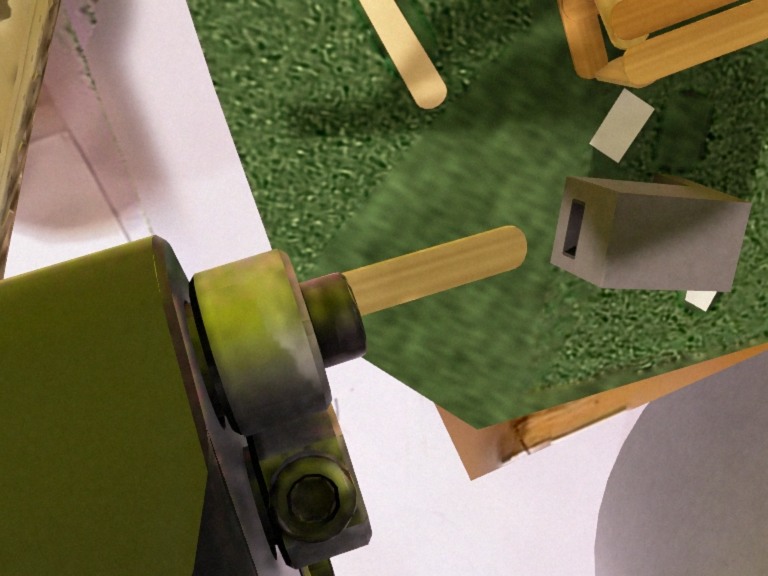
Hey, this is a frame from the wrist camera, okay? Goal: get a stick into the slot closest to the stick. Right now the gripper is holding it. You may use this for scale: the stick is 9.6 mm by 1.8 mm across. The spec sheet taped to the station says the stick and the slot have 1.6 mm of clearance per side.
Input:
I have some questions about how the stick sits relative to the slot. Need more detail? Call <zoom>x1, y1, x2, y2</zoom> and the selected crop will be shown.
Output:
<zoom>348, 40, 768, 460</zoom>
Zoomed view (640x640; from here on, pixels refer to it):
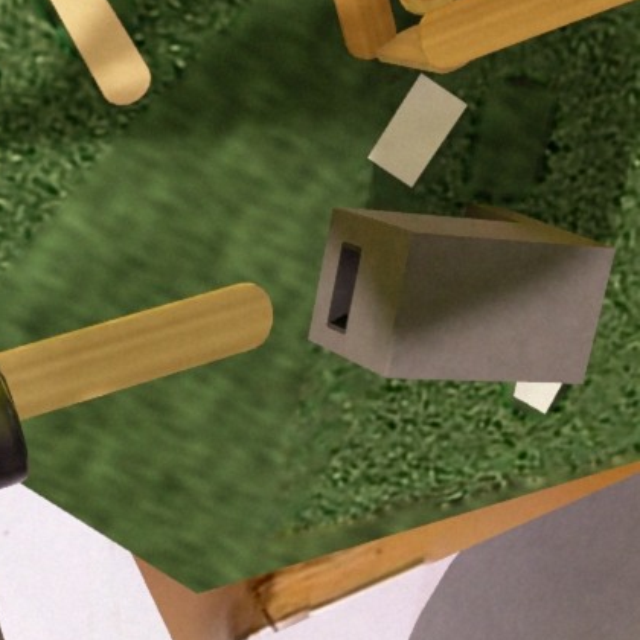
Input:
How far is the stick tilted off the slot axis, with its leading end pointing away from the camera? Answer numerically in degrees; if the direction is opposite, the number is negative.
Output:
-1
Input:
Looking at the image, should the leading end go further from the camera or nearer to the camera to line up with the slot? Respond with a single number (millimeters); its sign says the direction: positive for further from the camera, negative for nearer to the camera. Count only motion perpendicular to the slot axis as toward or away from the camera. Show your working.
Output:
Leading end at [270, 309], slot at [343, 287]
Gap along the axis ≈ 25.1 mm
Pushed straight in, it lands at [412, 316]
Its miss has a component of 70.2 px nearer to the camera
Scale that way ≈ 3.86 px/mm
Offset = 70.2 / 3.86 = 18.2 mm
Answer: 18.2
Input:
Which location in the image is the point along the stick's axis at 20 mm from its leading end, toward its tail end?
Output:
[147, 345]
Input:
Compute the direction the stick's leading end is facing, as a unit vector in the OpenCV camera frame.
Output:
[0.90, -0.27, 0.33]
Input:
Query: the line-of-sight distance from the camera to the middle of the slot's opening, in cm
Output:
22.5 cm
